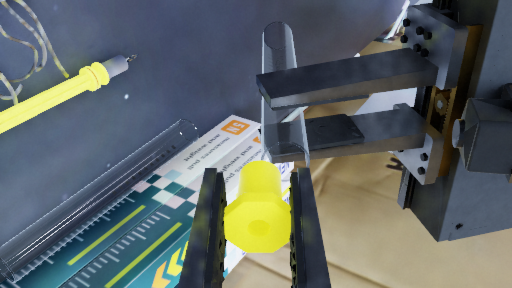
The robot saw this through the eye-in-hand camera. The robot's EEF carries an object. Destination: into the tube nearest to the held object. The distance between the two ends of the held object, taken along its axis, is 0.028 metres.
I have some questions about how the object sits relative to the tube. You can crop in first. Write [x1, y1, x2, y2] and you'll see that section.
[190, 120, 330, 260]
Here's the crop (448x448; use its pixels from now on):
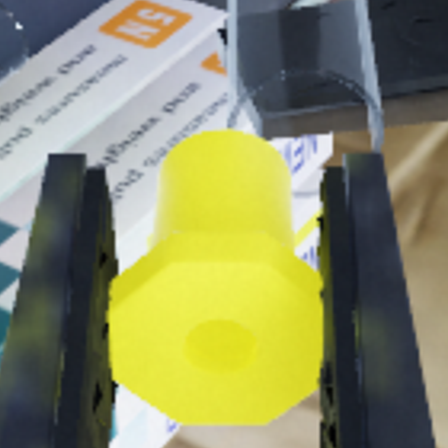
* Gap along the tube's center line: 3.3 mm
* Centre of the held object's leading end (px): (224, 181)
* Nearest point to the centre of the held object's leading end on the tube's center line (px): (306, 151)
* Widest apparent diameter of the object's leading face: 134 px
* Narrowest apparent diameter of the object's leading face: 106 px
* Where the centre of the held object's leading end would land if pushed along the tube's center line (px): (224, 165)
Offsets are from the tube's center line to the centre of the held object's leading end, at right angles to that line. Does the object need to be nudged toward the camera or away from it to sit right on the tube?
Toward it
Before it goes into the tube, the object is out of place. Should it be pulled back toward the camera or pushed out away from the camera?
Pulled back
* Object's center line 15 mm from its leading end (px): (222, 263)
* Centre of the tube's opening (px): (305, 135)
